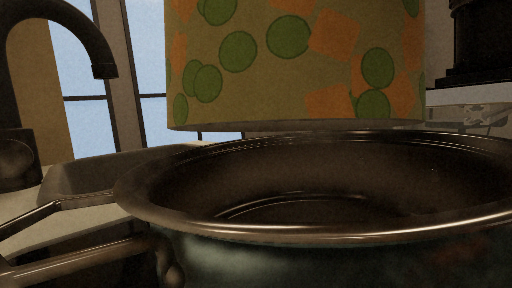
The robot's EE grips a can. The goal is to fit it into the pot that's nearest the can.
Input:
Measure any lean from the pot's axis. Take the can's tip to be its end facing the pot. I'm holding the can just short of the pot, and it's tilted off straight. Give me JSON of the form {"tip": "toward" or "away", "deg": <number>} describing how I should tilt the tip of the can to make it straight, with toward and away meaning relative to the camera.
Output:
{"tip": "away", "deg": 7.0}
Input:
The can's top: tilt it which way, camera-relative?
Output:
Toward the camera.
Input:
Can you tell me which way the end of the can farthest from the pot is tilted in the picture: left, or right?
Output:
Right
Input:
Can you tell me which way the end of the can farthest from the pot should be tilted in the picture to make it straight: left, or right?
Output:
Left
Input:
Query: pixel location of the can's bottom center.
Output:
[288, 128]
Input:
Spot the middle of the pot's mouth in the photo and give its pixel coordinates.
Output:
[305, 149]
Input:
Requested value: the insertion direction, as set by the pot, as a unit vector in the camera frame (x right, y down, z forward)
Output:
[0.09, 0.99, 0.13]
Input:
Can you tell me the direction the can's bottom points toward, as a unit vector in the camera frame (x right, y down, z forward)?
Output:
[0.02, 1.00, 0.02]
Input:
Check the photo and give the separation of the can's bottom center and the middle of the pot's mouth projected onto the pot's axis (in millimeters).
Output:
6.6 mm
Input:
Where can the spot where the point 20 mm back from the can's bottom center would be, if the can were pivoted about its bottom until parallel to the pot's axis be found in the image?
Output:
[282, 56]
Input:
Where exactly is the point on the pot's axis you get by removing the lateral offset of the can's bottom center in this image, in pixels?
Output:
[304, 126]
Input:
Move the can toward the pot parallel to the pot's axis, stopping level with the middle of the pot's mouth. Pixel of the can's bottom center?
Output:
[289, 151]
